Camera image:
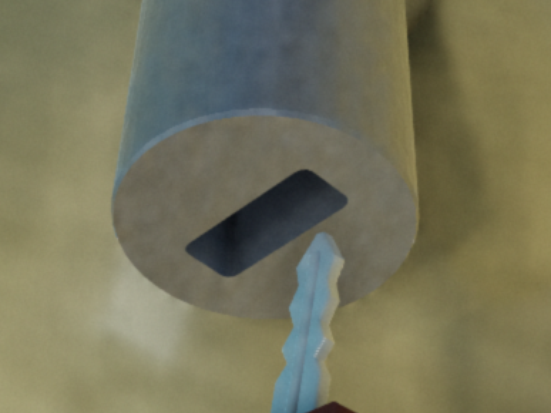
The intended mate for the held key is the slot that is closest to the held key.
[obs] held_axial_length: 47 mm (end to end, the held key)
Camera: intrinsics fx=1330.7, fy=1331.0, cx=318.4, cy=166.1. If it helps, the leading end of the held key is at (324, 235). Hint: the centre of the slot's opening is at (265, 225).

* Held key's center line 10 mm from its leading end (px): (309, 336)
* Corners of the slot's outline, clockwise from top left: (180, 248), (304, 165), (353, 201), (229, 280)
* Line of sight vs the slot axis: 48°
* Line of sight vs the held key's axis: 62°
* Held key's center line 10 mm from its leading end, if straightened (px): (324, 323)
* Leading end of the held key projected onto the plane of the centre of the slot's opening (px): (324, 166)
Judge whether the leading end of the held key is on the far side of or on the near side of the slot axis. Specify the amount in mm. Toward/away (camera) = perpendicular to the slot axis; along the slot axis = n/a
8.6 mm to the near side
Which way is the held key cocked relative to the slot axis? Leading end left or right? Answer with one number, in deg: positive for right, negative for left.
7
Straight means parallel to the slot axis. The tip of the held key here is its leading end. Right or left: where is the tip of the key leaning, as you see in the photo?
right
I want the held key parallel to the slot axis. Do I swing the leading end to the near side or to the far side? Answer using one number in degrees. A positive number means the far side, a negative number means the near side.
13
